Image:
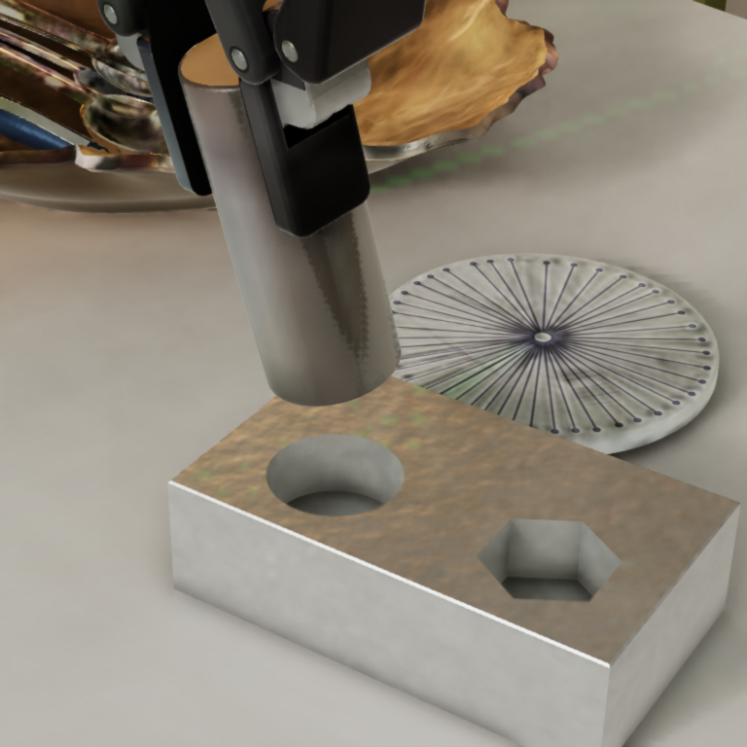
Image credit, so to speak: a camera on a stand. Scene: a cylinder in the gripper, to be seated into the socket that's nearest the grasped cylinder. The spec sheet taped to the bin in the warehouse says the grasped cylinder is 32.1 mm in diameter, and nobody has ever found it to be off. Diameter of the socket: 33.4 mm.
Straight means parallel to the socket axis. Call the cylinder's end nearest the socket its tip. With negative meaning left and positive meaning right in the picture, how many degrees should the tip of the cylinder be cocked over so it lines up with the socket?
-12°

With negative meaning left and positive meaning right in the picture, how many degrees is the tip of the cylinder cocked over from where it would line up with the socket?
12°

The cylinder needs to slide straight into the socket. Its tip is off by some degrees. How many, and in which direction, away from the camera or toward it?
2 degrees, away from the camera.

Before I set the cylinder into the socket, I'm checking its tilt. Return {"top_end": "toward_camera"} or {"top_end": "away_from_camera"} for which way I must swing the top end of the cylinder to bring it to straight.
{"top_end": "away_from_camera"}

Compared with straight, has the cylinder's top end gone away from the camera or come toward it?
Toward
